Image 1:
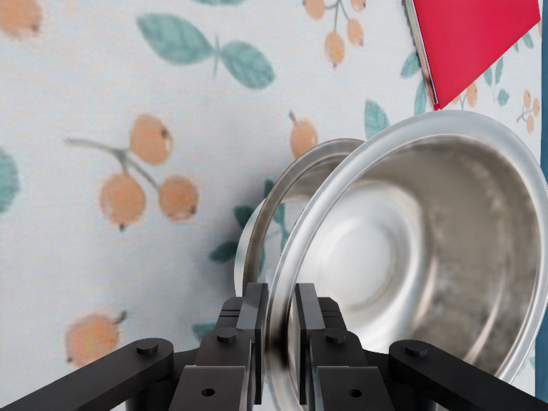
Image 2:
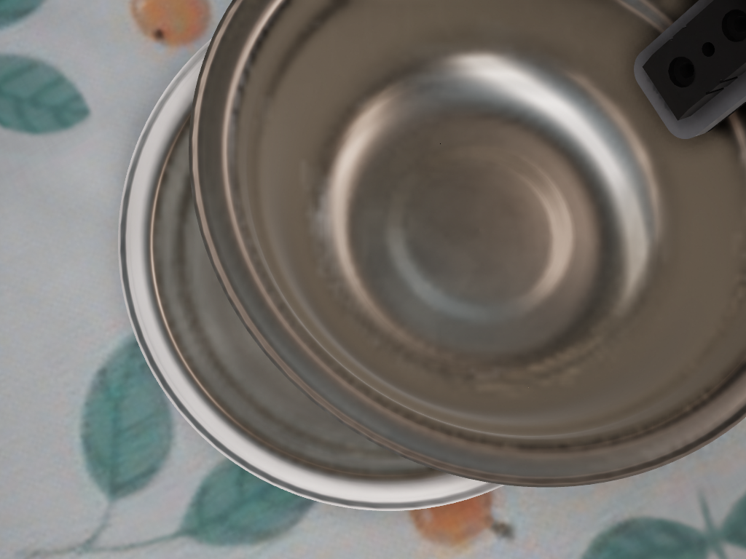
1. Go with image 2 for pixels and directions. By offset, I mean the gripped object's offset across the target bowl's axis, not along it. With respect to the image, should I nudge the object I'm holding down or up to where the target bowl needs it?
up

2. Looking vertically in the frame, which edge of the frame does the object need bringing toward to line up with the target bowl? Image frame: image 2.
The top edge

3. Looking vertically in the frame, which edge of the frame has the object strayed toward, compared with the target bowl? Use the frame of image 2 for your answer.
The bottom edge

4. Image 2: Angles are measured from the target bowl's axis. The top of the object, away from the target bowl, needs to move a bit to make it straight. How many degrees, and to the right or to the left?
9° to the left

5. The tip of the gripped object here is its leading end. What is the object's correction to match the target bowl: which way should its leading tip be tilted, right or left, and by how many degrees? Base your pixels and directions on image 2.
Right, 9 degrees

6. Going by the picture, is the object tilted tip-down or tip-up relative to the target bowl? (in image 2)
tip-down

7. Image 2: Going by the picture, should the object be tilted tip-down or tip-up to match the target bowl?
tip-up

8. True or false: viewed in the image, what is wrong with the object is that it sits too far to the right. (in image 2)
True
